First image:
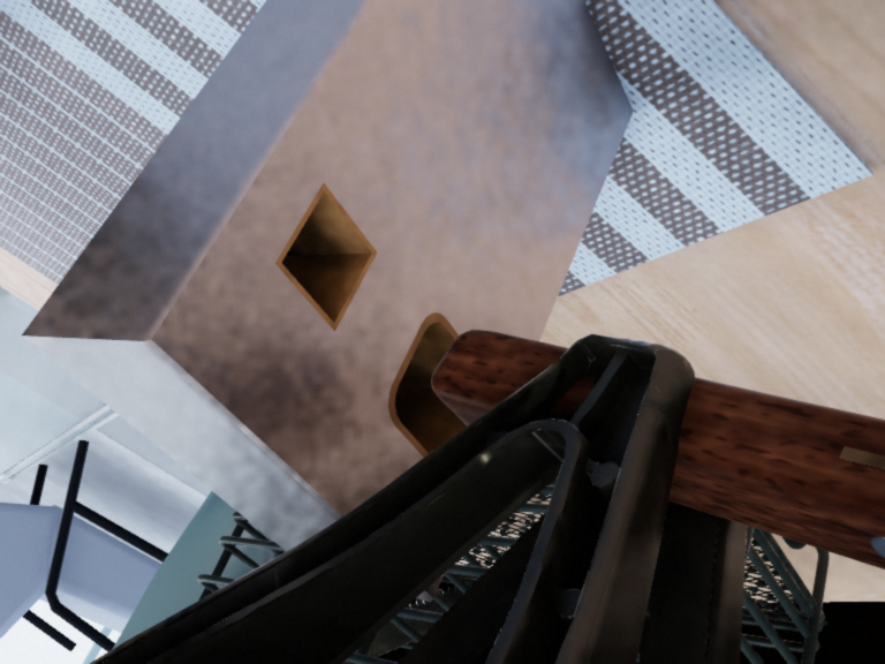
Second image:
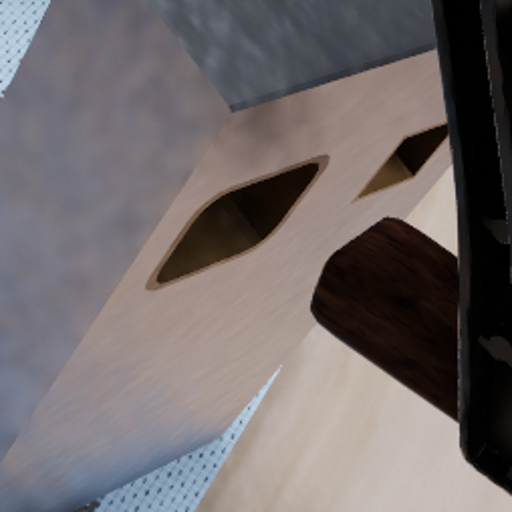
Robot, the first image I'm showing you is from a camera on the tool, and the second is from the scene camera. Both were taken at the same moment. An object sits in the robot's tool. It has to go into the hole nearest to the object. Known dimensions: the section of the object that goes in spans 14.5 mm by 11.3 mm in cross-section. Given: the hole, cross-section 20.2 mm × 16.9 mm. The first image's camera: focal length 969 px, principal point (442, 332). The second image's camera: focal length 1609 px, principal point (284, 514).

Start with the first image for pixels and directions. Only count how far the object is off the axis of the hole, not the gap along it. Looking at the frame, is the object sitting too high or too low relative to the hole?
Too high
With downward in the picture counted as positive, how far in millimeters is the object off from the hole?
-2 mm
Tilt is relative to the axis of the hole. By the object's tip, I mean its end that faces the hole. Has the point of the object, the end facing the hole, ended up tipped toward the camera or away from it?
Away from it
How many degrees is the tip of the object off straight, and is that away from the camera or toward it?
15°, away from the camera
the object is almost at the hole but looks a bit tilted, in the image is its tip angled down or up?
its tip is angled up.
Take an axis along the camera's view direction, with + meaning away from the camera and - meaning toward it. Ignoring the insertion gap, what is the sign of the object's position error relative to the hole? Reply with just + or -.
-
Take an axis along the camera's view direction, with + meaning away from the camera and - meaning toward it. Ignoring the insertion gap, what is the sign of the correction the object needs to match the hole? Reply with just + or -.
+
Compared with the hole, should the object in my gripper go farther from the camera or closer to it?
It should go farther from the camera.
